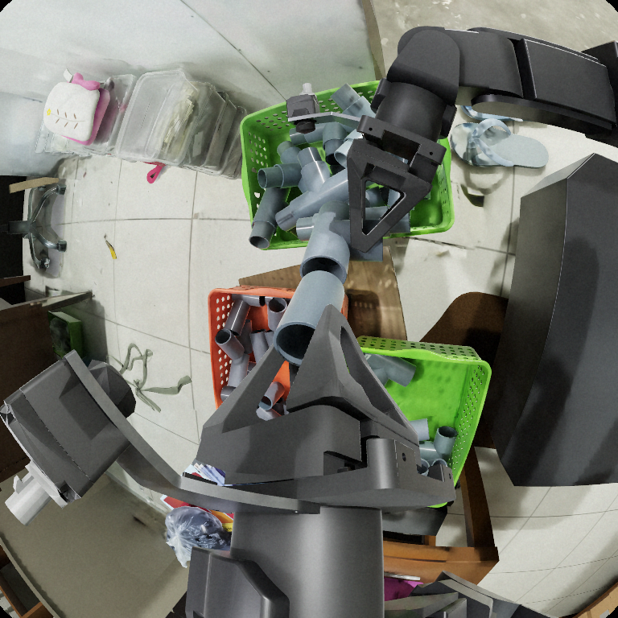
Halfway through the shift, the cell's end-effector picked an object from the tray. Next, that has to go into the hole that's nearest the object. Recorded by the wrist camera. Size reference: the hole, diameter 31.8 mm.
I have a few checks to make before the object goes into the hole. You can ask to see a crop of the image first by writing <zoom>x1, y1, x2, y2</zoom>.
<zoom>230, 220, 470, 460</zoom>
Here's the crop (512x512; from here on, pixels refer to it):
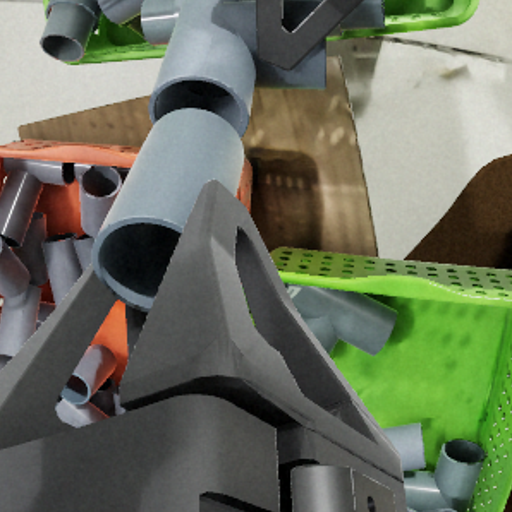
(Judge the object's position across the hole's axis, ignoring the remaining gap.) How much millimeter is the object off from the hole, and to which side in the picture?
1.8 mm to the right
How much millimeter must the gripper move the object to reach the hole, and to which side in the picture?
1.8 mm to the left
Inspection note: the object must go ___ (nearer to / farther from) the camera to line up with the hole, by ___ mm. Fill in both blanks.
Farther from, 17.7 mm
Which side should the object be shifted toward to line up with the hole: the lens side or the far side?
the far side
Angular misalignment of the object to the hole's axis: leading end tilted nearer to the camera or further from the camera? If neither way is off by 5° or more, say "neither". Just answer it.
Further
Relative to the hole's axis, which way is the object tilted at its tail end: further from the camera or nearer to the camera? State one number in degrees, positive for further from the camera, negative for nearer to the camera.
-14
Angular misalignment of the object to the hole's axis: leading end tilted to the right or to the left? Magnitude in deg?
4° right
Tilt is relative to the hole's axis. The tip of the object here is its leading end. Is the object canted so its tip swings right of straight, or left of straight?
Right
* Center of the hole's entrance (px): [198, 115]
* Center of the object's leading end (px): [195, 152]
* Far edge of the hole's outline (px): [190, 146]
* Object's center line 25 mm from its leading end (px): [178, 196]
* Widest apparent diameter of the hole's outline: 89 px
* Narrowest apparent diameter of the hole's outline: 66 px
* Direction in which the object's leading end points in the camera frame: [0.21, -0.54, 0.82]
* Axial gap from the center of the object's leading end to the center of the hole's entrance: 37.3 mm
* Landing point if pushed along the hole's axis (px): [211, 80]
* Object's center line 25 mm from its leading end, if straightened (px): [180, 213]
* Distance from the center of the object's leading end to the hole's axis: 17.8 mm
